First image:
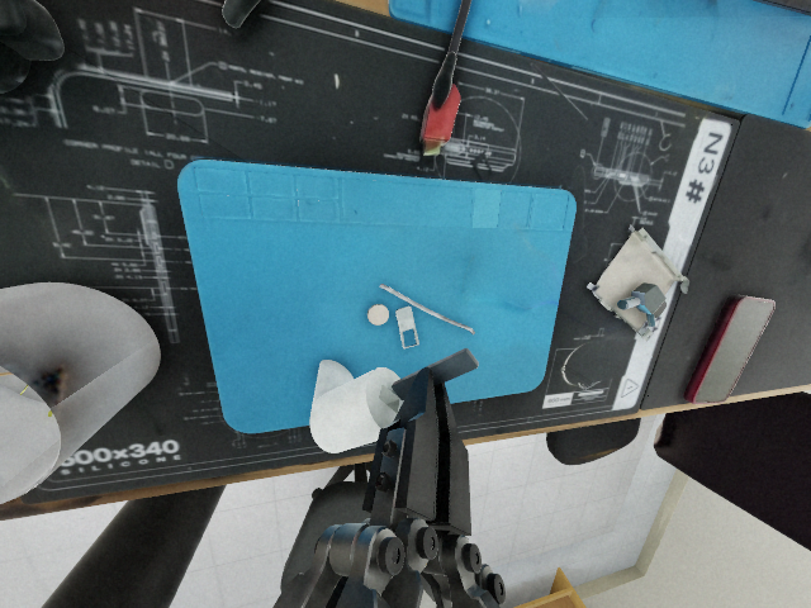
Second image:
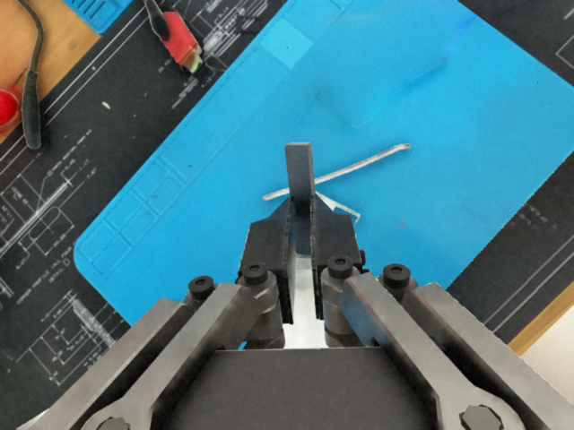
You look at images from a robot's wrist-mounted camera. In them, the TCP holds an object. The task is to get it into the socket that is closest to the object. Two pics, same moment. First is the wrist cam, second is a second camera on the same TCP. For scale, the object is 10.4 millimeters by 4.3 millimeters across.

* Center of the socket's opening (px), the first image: (389, 398)
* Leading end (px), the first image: (397, 391)
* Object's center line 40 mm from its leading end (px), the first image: (456, 364)
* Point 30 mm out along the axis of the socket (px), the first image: (434, 380)
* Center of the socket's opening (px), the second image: (302, 263)
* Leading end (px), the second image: (308, 253)
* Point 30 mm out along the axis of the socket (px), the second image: (300, 199)
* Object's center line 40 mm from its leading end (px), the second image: (299, 166)
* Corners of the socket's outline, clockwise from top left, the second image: (286, 258), (320, 258), (319, 269), (284, 269)
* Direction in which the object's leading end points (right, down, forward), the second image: [0.11, 0.90, 0.43]
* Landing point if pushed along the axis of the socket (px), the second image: (308, 257)
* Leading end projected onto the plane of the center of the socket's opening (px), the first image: (394, 392)
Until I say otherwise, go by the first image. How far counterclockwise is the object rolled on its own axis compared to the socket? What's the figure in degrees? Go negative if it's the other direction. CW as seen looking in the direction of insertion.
-19
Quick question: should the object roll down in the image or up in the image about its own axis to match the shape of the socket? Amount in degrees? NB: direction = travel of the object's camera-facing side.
Down, 19 degrees
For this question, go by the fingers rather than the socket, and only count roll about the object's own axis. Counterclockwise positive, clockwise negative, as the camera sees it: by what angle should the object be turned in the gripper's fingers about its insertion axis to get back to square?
23°
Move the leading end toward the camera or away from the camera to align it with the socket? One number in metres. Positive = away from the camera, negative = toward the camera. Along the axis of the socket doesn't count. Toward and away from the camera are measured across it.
-0.0051
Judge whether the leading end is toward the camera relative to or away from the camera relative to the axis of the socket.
Away
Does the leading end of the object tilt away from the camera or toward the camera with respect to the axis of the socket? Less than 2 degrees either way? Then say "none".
Away
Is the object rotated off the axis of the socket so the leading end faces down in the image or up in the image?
Down
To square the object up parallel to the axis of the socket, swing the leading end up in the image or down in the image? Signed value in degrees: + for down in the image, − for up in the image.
-2
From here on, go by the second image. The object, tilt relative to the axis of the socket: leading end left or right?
Right
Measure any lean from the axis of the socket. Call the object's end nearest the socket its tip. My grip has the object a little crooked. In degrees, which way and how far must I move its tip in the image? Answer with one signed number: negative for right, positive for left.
3°
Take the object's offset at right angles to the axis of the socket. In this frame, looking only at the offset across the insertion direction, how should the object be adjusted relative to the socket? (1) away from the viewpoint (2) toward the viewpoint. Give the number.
2
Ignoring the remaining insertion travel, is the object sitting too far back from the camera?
Yes.
